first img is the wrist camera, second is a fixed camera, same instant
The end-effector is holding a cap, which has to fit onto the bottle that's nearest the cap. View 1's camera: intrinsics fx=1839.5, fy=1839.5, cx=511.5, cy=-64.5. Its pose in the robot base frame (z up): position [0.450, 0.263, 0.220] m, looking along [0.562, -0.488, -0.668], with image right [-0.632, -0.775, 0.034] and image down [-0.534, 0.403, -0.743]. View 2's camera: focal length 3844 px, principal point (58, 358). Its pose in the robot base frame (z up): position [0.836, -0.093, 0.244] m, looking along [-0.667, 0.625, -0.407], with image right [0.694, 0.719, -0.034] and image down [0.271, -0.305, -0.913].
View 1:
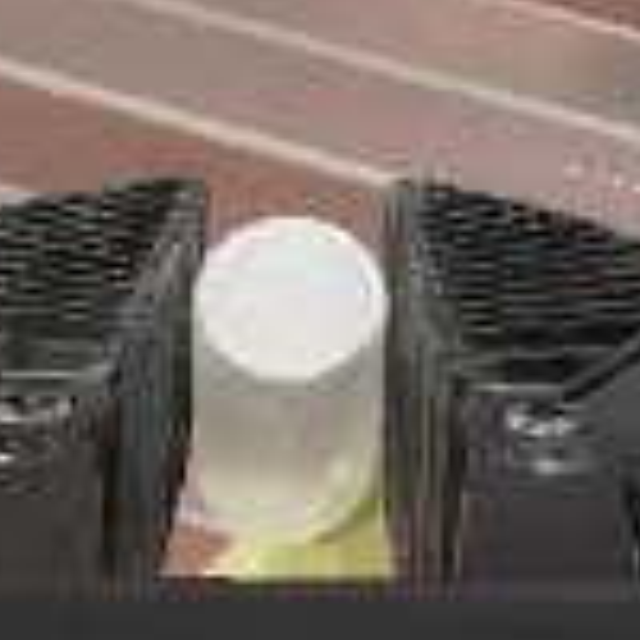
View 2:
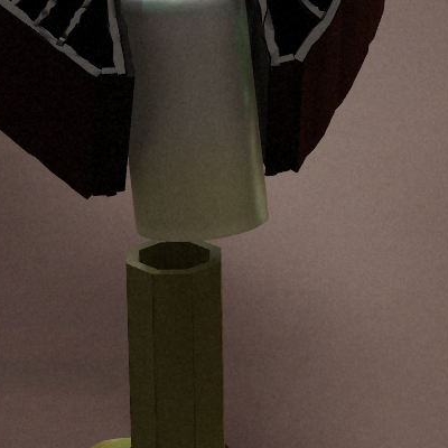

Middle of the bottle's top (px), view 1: (323, 486)
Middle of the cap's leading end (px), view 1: (284, 460)
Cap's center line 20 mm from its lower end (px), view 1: (288, 356)
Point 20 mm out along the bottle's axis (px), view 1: (316, 361)
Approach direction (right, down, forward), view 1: [-0.03, 0.74, 0.67]
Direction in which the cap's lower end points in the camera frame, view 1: [-0.11, 0.65, 0.75]
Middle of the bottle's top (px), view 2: (174, 255)
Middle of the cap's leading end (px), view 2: (202, 222)
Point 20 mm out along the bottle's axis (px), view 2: (170, 101)
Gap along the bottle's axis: 4.2 mm
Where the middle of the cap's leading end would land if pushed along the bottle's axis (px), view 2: (202, 254)
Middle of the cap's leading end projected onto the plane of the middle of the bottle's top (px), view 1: (286, 484)
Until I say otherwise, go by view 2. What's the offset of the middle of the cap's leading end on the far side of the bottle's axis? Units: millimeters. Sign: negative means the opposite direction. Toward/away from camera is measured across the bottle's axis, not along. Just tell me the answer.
0.3
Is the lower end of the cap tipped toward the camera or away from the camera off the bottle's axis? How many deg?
Toward, 6 deg
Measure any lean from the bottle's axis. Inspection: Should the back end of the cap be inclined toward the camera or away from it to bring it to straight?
The back end should be inclined 6° toward the camera.
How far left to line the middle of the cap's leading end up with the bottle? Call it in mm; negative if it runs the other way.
3.5
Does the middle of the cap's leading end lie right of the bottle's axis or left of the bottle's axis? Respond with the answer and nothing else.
Right
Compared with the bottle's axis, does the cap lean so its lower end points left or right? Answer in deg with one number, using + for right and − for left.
5
